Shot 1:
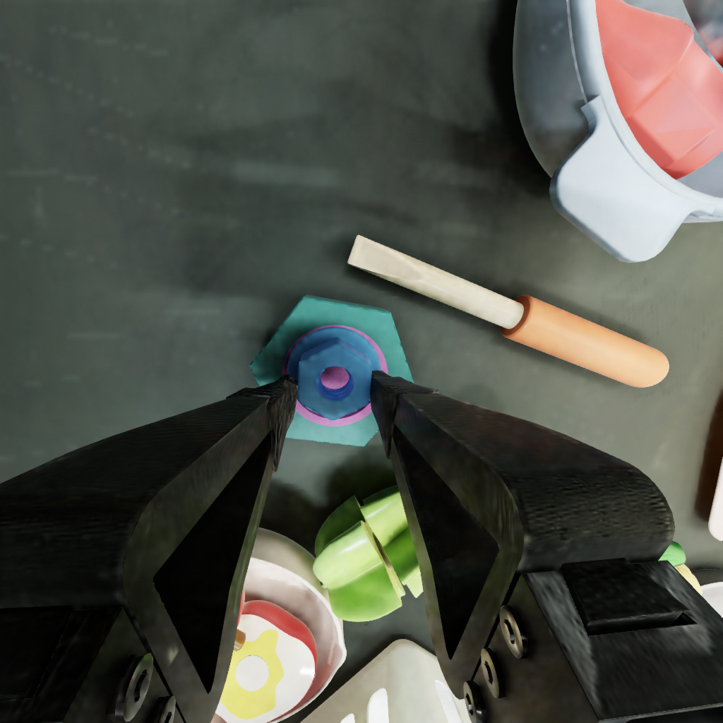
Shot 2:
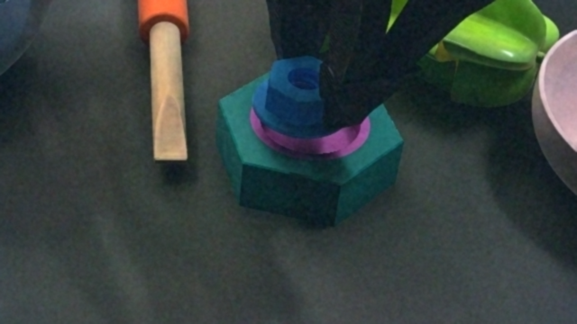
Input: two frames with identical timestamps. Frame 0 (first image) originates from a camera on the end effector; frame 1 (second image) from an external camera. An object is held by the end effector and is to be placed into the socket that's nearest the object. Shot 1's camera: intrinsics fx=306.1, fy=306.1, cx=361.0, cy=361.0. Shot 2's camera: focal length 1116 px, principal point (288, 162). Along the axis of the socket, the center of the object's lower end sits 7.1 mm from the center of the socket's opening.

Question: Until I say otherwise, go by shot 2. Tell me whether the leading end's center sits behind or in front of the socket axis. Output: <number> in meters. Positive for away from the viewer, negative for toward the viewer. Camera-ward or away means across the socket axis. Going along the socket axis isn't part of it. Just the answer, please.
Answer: -0.0028
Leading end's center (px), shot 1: (334, 372)
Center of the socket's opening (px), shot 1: (335, 377)
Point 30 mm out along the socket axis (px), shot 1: (336, 407)
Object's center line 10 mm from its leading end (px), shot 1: (334, 380)
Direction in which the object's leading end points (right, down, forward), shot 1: [-0.09, -0.27, 0.96]
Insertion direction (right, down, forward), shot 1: [-0.09, -0.25, 0.96]
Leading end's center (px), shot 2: (301, 107)
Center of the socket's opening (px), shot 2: (310, 119)
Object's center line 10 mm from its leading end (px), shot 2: (304, 85)
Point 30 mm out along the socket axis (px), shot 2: (319, 51)
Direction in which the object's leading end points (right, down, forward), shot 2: [-0.11, 0.74, 0.66]
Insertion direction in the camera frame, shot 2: [-0.09, 0.74, 0.67]
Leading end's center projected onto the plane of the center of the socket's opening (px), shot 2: (299, 123)
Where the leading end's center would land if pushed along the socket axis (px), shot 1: (334, 366)
